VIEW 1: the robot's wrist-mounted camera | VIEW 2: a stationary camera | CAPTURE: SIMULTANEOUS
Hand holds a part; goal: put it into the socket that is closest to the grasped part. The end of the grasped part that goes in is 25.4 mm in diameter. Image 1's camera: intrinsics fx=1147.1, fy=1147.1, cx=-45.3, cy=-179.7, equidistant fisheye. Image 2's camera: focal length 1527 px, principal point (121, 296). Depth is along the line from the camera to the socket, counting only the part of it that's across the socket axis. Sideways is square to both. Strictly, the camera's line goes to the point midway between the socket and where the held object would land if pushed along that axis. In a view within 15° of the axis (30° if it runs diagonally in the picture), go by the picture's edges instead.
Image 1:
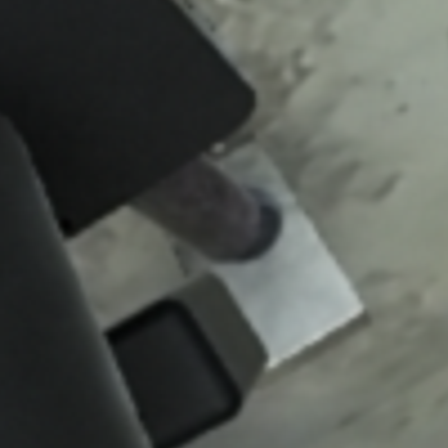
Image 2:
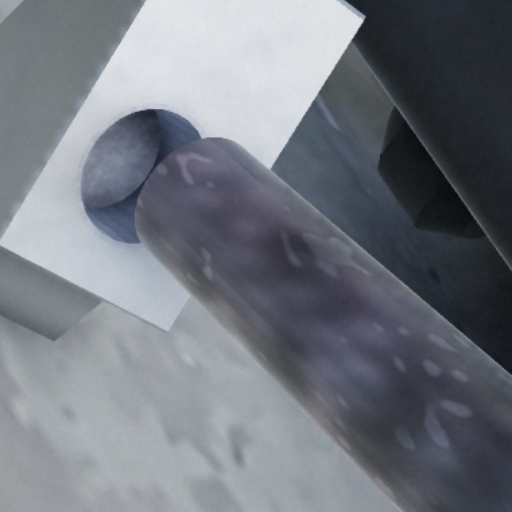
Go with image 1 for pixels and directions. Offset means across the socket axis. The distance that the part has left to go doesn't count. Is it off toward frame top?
No
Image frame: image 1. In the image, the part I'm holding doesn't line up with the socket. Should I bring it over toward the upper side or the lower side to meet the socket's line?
upper
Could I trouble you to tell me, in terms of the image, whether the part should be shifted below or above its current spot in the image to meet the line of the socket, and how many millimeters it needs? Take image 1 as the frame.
Above, 3.2 mm
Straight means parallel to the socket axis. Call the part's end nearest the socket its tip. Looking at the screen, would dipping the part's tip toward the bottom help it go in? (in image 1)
No
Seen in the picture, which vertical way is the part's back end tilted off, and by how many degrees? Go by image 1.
Up, 3°
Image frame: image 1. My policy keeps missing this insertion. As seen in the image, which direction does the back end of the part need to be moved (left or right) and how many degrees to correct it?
Right, 9 degrees
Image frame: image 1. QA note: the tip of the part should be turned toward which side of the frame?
Left
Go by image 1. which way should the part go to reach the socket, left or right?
right
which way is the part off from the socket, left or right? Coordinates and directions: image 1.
left
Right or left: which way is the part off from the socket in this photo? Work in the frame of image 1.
It's off to the left.
